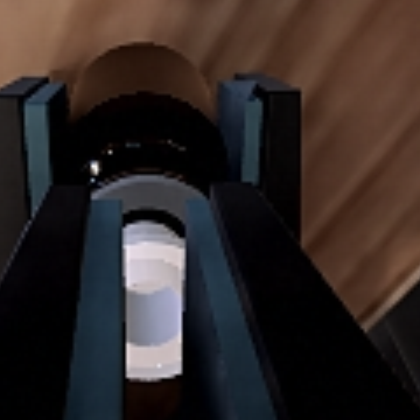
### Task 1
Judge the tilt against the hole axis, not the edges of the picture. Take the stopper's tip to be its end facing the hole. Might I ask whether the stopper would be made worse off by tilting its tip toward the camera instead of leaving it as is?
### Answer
No
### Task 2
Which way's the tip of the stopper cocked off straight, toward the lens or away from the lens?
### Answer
Away
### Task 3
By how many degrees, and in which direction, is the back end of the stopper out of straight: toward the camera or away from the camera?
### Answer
4°, toward the camera
